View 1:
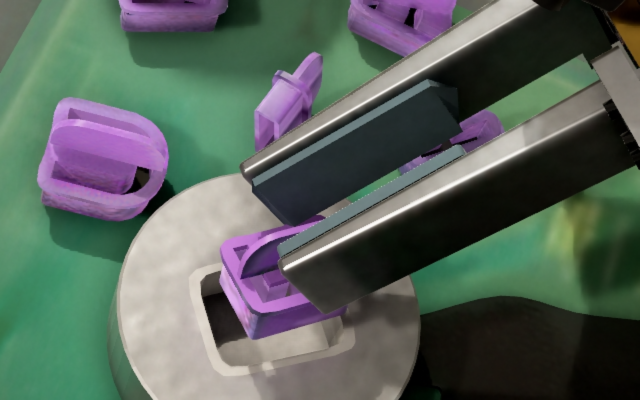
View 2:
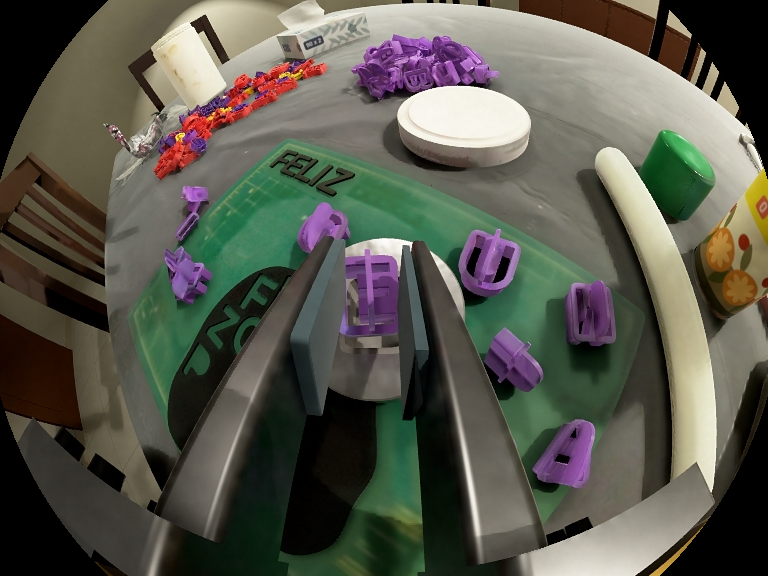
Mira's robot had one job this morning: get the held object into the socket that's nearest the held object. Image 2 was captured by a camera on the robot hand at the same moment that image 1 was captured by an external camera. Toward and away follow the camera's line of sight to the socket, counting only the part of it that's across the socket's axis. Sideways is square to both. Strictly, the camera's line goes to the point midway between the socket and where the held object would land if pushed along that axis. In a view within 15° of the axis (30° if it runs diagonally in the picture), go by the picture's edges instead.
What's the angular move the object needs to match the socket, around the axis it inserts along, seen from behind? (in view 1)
6.1 degrees clockwise
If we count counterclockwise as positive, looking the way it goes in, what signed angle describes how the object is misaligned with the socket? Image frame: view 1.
6.1°
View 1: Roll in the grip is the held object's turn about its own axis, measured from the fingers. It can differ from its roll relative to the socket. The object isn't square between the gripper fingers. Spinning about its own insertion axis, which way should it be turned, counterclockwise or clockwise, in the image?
clockwise
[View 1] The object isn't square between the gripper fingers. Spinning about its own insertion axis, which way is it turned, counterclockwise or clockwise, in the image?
counterclockwise
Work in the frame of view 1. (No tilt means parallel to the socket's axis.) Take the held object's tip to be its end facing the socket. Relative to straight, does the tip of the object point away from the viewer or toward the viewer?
toward
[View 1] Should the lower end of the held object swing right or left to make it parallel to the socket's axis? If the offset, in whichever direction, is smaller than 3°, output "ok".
left
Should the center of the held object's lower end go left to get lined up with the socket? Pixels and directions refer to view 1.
yes
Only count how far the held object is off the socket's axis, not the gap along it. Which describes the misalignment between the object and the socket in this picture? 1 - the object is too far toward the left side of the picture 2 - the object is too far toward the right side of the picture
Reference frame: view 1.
2
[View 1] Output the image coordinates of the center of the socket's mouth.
(271, 308)
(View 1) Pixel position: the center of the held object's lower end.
(282, 294)
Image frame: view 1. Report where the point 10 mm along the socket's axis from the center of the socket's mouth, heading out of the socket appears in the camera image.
(280, 290)
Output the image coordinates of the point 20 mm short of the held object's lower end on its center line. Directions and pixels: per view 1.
(299, 237)
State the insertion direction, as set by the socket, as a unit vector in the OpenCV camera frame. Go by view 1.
[-0.22, 0.44, 0.87]
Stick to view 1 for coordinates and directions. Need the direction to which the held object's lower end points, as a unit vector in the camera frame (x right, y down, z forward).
[-0.19, 0.64, 0.74]
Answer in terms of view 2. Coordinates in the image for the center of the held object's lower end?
(369, 304)
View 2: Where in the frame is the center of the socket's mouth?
(374, 310)
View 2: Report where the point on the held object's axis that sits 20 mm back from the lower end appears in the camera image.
(369, 282)
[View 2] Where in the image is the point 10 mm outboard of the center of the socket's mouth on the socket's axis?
(368, 300)
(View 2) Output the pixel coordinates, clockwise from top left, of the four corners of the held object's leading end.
(343, 276), (391, 273), (398, 334), (345, 338)
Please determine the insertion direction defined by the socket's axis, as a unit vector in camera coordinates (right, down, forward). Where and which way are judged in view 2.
[0.19, 0.43, 0.88]
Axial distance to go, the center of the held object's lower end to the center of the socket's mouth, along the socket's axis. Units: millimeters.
8.0 mm
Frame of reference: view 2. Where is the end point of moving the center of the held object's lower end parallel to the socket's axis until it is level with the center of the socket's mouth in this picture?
(374, 312)
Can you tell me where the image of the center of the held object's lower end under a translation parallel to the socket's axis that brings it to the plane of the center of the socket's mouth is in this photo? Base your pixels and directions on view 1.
(275, 308)
